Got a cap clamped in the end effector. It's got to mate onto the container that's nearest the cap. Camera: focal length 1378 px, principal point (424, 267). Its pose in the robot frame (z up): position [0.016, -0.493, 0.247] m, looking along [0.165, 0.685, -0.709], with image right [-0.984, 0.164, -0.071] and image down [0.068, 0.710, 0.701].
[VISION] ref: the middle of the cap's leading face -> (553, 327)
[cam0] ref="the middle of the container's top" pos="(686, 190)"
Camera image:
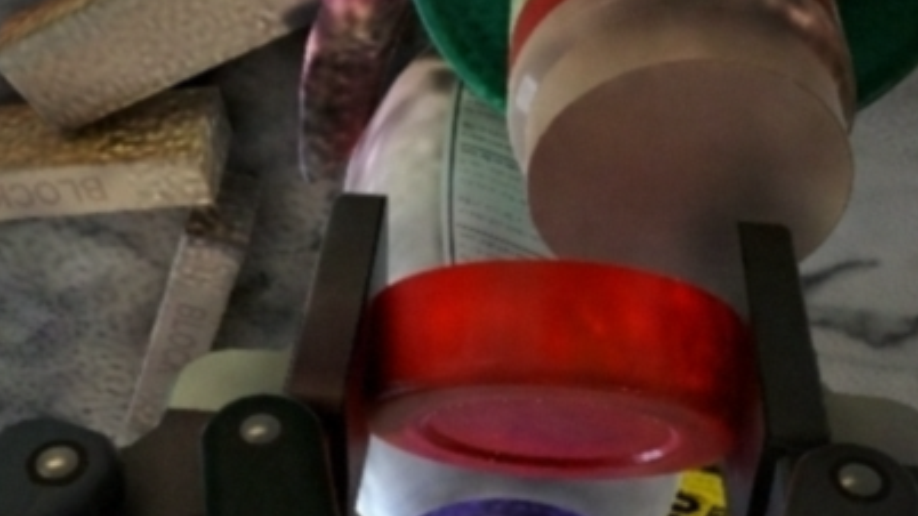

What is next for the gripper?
Tilt the cap's rear end 4° right and 23° towards the camera, pivoting on its leading end. Shift the cap 16.5 mm right and 4.5 mm towards the camera. Then guide it straight on.
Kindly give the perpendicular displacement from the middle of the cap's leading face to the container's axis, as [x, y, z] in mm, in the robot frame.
[-16.7, -3.9, 0.0]
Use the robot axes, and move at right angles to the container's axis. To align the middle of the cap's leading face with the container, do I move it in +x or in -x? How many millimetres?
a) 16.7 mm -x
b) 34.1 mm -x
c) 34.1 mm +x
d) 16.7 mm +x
a
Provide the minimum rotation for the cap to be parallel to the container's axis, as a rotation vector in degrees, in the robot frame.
[23, -5, 0]
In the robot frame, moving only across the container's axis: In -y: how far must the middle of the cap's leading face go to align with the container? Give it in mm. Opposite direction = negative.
+3.9
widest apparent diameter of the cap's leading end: 378 px
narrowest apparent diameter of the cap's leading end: 124 px
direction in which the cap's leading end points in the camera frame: [0.08, -0.93, 0.36]
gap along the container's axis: 17.9 mm
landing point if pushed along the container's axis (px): (553, 223)
